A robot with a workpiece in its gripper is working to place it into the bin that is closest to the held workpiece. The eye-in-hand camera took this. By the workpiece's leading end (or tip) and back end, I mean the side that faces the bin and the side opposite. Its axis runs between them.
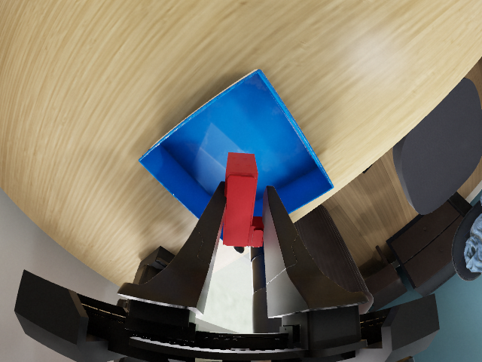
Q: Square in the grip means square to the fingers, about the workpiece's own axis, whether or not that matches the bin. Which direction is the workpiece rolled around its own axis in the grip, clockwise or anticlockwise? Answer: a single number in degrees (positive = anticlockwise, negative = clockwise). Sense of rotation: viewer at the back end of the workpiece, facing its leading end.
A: 3

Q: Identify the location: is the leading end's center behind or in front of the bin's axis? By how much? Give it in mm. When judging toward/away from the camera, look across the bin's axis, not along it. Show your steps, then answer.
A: Leading end at [238, 187], bin at [239, 173]
Gap along the axis ≈ 19.7 mm
Pushed straight in, it lands at [238, 173]
Its miss has a component of 0.4 px toward the viewer
Scale that way ≈ 1.21 px/mm
Offset = 0.4 / 1.21 = 0.3 mm
Final answer: 0.3 mm in front

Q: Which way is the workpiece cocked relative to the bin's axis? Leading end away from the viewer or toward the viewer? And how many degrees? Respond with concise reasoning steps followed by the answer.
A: If it were straight, the workpiece would be seen about 32° from end-on
It's seen about 29° from end-on
Its back end leans 32 - 29 = 3° toward the viewer, so its leading end points away from the viewer
Final answer: 3° away

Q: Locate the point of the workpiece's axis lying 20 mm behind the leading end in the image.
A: [238, 204]

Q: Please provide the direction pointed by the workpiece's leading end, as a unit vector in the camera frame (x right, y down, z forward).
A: [-0.01, -0.45, 0.89]

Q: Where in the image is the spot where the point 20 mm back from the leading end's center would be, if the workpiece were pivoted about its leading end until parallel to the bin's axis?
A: [238, 206]
